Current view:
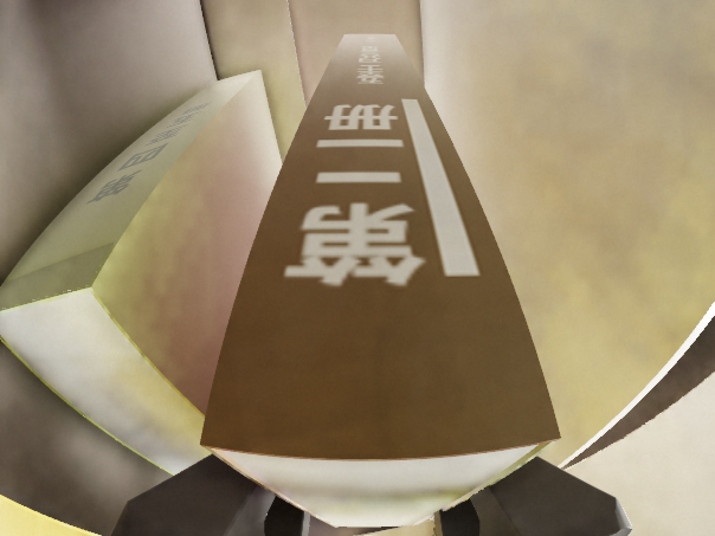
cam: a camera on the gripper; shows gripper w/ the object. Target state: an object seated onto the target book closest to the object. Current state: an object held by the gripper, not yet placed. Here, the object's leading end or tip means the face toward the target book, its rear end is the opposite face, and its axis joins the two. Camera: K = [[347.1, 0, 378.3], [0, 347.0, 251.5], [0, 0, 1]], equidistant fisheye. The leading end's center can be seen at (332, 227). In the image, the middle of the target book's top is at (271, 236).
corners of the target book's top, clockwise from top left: (261, 67), (299, 229), (326, 514), (91, 285)
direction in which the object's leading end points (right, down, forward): [-1.00, 0.01, -0.03]
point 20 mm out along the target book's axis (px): (304, 229)
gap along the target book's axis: 36.8 mm
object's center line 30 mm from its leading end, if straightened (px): (388, 216)
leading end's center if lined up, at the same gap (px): (332, 223)
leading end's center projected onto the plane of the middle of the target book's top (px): (263, 242)

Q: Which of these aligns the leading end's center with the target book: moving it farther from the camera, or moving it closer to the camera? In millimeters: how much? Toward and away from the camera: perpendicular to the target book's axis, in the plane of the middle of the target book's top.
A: Hard to tell from this view: somewhere between 12.0 mm farther and 28.0 mm farther. I'd look again from closer, or from another side.

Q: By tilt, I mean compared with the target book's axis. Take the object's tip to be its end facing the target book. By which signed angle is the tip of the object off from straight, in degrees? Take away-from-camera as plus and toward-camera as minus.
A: +5°

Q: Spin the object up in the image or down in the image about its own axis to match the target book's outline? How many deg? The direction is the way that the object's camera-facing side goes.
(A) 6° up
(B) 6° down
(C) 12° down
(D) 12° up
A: A

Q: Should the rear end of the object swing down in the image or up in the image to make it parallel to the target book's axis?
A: up

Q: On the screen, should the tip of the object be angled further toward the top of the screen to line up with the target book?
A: No
